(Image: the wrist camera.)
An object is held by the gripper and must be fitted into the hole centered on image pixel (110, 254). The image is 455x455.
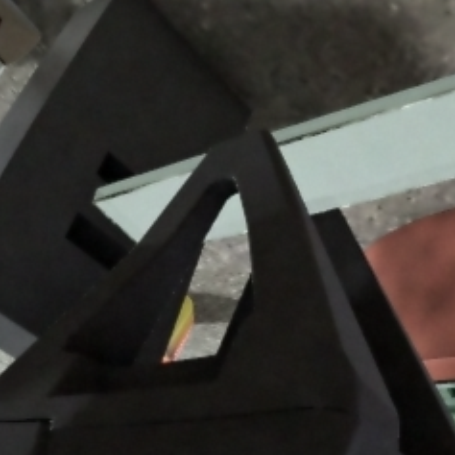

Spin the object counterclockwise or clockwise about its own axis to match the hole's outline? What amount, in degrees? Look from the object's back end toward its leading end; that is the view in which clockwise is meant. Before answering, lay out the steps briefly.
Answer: Across its leading end, its midline runs from [122, 230] to [125, 216]
Matched to the hole, that would run from [121, 230] to [126, 216]
So it's rolled about 2° counterclockwise
Final answer: Clockwise, 2°
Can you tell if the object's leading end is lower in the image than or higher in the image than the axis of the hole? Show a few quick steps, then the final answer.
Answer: Leading end at [124, 223], hole at [110, 254]
Gap along the axis ≈ 5.7 mm
Pushed straight in, it lands at [111, 226]
Its miss has a component of 26.9 px up in the image
Scale that way ≈ 3.7 px/mm
Offset = 26.9 / 3.7 = 7.3 mm
Final answer: Higher
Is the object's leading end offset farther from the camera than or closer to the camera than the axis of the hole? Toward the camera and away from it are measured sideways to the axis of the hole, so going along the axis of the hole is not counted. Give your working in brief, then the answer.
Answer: Leading end at [124, 223], hole at [110, 254]
Gap along the axis ≈ 5.7 mm
Pushed straight in, it lands at [111, 226]
Its miss has a component of 7.3 px farther from the camera
Scale that way ≈ 2.89 px/mm
Offset = 7.3 / 2.89 = 2.5 mm
Final answer: Farther
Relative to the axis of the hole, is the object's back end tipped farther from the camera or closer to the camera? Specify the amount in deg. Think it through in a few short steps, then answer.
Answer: Leading end at [124, 223]
50 mm back along its center line: [292, 175]
If it were straight, that would be at [268, 184]
The difference has a component of 30.1 px farther from the camera
At about 2.66 px/mm, that's 30.1 / 2.66 = 11.3 mm
Its back end leans asin(11.3 / 50) = 13° that way, so its leading end points closer to the camera
Final answer: Farther, 13°
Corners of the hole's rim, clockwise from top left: [77, 211], [152, 269], [142, 295], [64, 237]
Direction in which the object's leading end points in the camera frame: [-0.87, 0.27, 0.41]
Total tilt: 13°
